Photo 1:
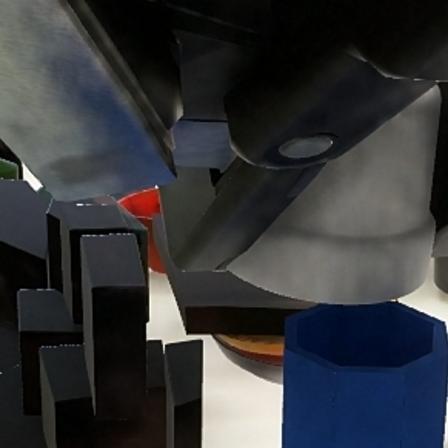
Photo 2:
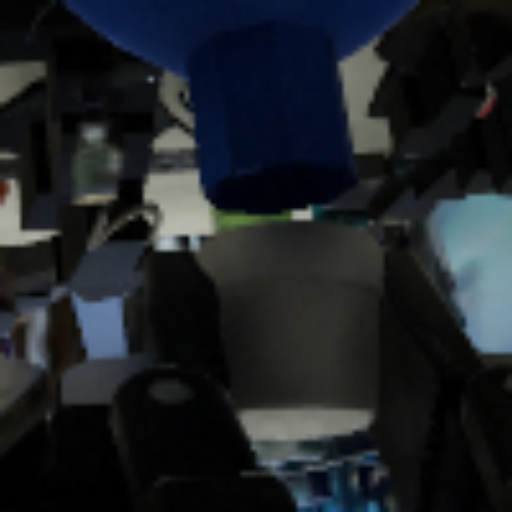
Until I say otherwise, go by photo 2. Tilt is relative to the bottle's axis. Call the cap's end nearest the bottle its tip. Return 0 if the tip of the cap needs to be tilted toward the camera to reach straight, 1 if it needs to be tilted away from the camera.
0
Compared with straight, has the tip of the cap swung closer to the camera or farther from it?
farther
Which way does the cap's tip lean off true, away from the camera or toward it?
Away
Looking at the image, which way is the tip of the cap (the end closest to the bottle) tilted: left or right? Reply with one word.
right
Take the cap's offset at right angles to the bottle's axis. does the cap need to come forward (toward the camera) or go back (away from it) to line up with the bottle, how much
forward, 10 mm
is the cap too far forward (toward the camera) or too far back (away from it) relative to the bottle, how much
too far back, 10 mm
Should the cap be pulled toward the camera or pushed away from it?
pulled
